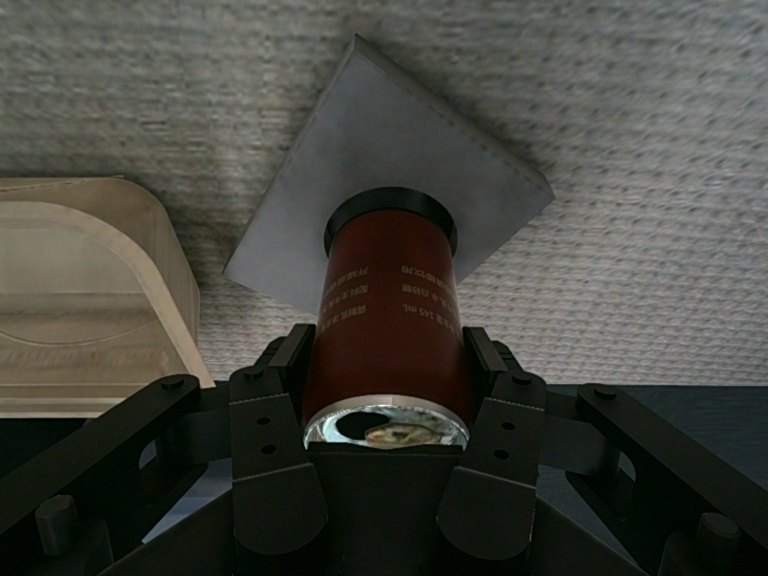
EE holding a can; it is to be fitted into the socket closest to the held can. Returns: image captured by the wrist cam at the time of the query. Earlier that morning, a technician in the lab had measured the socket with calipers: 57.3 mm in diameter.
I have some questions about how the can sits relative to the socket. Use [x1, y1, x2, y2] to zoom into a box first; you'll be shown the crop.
[190, 110, 550, 470]
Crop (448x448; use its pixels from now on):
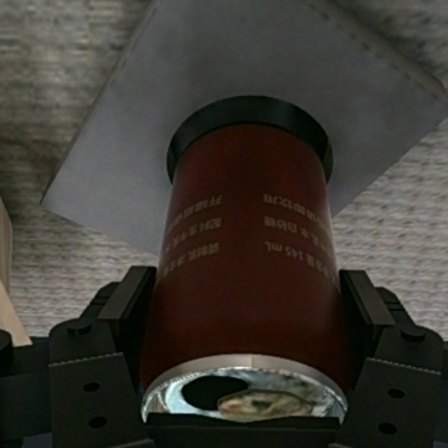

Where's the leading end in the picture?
(249, 182)

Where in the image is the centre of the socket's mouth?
(249, 168)

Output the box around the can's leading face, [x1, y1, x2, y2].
[174, 119, 324, 234]

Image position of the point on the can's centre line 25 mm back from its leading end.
(248, 232)

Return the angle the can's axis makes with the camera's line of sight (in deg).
40

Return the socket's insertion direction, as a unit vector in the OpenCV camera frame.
[0.00, -0.70, 0.71]

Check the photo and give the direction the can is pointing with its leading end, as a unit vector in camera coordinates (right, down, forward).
[0.02, -0.69, 0.72]

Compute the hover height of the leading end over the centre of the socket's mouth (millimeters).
1.2

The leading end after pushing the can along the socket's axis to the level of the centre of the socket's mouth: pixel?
(249, 180)

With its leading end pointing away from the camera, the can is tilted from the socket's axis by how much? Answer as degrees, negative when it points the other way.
+1

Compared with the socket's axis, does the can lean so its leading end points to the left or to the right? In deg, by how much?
1 degree right

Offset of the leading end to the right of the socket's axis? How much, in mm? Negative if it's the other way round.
-0.2

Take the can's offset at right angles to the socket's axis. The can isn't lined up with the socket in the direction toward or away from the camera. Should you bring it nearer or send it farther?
Nearer
